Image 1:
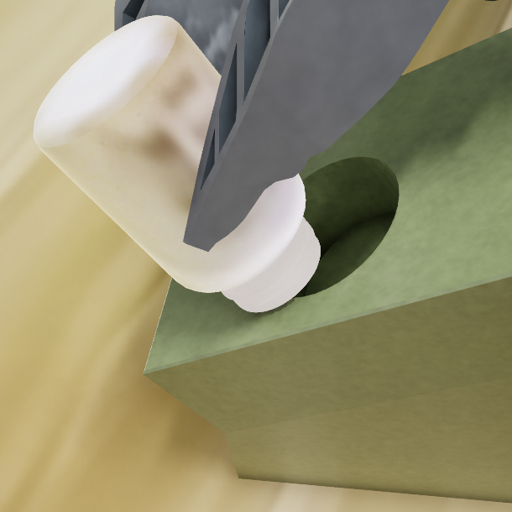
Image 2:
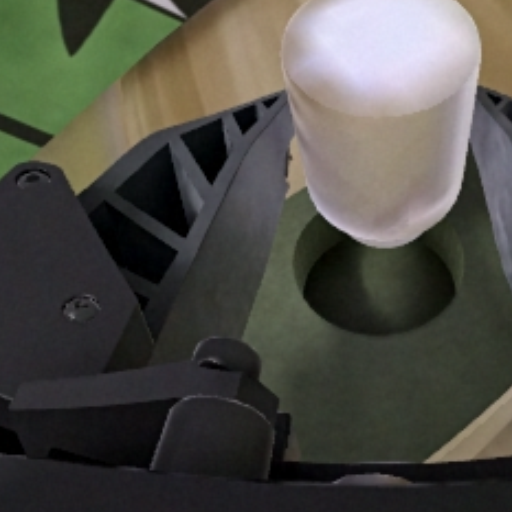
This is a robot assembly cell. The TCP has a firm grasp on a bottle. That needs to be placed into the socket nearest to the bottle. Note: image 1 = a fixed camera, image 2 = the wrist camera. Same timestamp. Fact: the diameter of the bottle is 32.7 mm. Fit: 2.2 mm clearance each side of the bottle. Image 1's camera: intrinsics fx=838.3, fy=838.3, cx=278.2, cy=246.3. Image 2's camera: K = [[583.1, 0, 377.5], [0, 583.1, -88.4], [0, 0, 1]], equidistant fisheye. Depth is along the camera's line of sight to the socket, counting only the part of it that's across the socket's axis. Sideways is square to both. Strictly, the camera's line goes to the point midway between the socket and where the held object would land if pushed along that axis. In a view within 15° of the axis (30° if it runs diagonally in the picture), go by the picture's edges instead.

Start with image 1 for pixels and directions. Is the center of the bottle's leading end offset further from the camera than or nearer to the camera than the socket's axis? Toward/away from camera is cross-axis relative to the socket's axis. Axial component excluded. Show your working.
Image 1: leading end at (276, 269), socket at (322, 224)
Image 2: leading end at (385, 206), socket at (378, 259)
Let g be the gap along the axis, d the offset away from image 1's camera, and s the offset to the right in image 1
s ≈ -13.8 mm
In image 1 it looks -0.2 mm out along the axis: 0.81 g + 0.59 d + 0.03 s = -0.2
In image 2 it looks 1.9 mm across the axis (right is positive): 0.98 d - 0.19 s = 1.9
Solving: g = 0.8 mm, d = -0.7 mm
Answer: nearer
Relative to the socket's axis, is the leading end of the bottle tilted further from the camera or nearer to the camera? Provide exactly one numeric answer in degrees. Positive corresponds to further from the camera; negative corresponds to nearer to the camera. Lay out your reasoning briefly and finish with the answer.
If it were straight, the bottle would be seen about 54° from end-on
It's seen about 54° from end-on
Its back end leans 54 - 54 = 0°
Answer: 0
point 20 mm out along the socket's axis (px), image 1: (267, 165)
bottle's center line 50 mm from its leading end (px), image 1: (122, 100)
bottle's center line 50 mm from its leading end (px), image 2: (381, 61)
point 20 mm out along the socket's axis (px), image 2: (377, 213)
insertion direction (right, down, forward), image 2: [0.01, 0.88, 0.48]
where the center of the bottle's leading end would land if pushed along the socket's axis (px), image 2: (385, 208)
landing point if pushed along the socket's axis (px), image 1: (278, 272)
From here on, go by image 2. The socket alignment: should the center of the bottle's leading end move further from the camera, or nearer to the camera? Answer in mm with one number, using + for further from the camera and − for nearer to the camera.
-13.7
